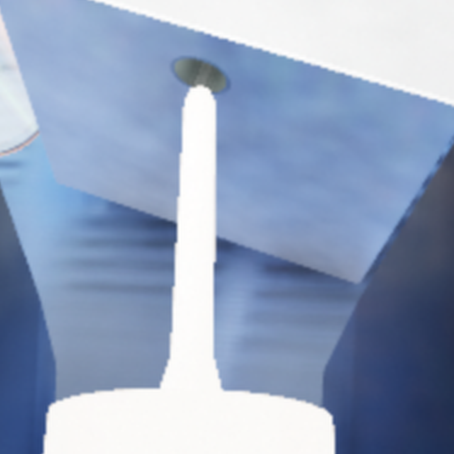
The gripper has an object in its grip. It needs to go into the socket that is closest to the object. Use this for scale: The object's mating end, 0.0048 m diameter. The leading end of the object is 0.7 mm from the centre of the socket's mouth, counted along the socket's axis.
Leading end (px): [200, 92]
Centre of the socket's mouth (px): [200, 75]
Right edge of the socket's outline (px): [226, 86]
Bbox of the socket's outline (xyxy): [174, 58, 226, 91]
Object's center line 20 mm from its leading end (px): [196, 216]
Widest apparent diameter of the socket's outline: 55 px
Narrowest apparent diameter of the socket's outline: 28 px
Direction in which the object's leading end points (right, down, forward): [0.02, -0.81, 0.58]
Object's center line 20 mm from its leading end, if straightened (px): [152, 210]
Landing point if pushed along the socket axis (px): [201, 88]
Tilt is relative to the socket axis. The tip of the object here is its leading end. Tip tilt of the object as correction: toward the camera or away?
As correction, the tip should be tilted 4° toward the camera.
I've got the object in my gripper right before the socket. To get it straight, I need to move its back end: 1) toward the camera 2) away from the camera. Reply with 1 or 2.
2
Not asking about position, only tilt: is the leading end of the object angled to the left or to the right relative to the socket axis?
Left
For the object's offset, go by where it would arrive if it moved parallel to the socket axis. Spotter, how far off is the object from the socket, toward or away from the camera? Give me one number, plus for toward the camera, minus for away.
-3 mm
